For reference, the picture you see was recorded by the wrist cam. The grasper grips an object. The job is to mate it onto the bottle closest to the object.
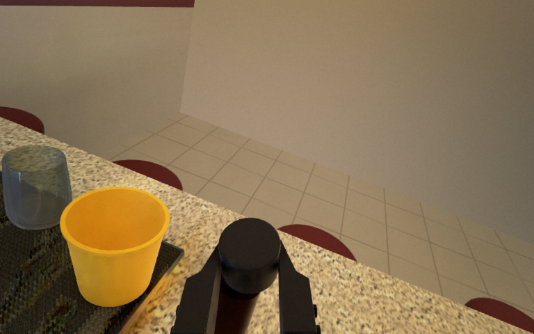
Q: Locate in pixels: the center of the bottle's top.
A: (238, 278)
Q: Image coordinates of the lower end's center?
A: (250, 266)
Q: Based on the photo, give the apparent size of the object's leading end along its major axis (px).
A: 57
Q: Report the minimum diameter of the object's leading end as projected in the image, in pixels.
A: 51
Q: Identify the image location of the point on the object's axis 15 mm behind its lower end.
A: (249, 251)
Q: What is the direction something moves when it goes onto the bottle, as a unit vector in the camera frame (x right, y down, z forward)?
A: [-0.26, 0.83, 0.49]
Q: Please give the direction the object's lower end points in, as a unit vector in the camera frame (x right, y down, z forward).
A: [-0.02, 0.73, 0.68]
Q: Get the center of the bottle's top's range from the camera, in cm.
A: 19.2 cm
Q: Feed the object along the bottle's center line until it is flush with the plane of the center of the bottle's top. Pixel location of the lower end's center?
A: (246, 279)
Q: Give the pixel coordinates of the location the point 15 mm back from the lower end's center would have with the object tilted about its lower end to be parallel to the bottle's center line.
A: (256, 246)
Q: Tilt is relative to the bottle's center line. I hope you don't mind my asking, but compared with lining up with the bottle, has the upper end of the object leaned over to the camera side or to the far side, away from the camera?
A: Camera side
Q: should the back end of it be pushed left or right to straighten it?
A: right
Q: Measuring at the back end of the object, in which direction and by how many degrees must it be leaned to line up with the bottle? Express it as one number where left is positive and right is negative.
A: -11°
